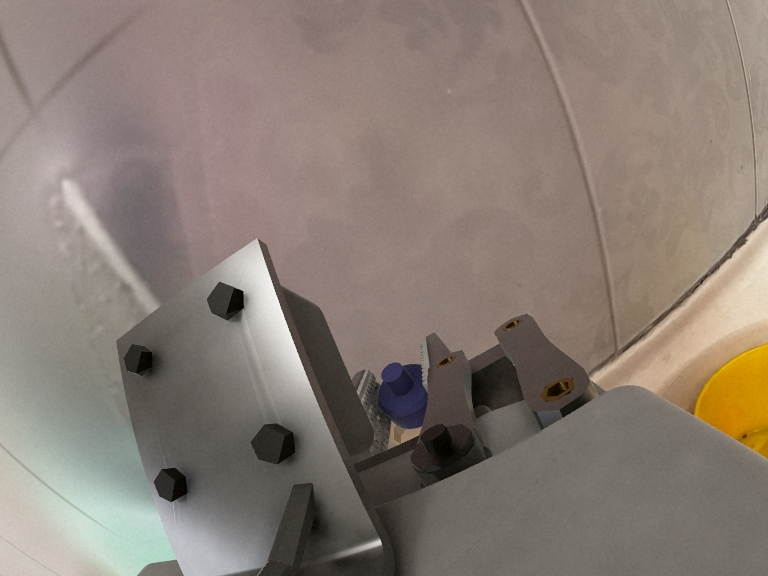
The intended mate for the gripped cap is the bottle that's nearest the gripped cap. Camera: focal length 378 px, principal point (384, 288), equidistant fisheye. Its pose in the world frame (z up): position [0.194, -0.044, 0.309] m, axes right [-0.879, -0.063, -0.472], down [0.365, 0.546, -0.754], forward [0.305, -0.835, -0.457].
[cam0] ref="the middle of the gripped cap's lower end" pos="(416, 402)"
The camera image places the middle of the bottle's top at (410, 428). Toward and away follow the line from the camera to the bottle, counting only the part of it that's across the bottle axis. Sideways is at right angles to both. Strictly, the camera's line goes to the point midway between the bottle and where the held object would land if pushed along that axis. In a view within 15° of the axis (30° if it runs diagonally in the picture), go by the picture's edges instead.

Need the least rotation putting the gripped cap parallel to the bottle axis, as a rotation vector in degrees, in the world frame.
[5, 1, 0]
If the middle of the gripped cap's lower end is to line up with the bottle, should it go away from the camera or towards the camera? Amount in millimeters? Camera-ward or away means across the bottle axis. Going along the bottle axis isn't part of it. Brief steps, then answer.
Leading end at (416, 402), bottle at (410, 428)
Gap along the axis ≈ 8.5 mm
Pushed straight on, it lands at (424, 413)
Its miss has a component of 3.3 px away from the camera
Scale that way ≈ 1.7 px/mm
Offset = 3.3 / 1.7 = 1.9 mm
=> 1.9 mm towards
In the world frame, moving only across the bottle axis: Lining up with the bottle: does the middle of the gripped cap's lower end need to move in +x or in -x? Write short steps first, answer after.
Move right ≈ -8.4 mm, along [-0.87, -0.49, 0.00]
Move away from the camera ≈ -2.0 mm, along [0.49, -0.87, 0.00]
x: -8.4 × -0.87 + -2.0 × 0.49 = 6.3 mm
=> +x
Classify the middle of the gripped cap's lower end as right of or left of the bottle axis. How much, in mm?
8.4 mm right
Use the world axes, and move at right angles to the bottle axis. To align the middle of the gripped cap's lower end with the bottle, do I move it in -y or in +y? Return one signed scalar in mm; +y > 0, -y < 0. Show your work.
Move right ≈ -8.4 mm, along [-0.87, -0.49, 0.00]
Move away from the camera ≈ -2.0 mm, along [0.49, -0.87, 0.00]
y: -8.4 × -0.49 + -2.0 × -0.87 = 5.9 mm
=> +5.9
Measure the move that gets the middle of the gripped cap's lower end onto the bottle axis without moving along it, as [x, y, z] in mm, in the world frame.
[6.4, 5.8, 0.0]
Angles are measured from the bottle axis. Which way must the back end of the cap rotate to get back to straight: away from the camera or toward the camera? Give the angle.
Away from the camera, 4°
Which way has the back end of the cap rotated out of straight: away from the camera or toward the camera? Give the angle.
Toward the camera, 4°
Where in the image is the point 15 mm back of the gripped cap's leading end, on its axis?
(400, 382)
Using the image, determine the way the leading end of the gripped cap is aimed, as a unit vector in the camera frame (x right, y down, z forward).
[0.47, 0.71, 0.53]
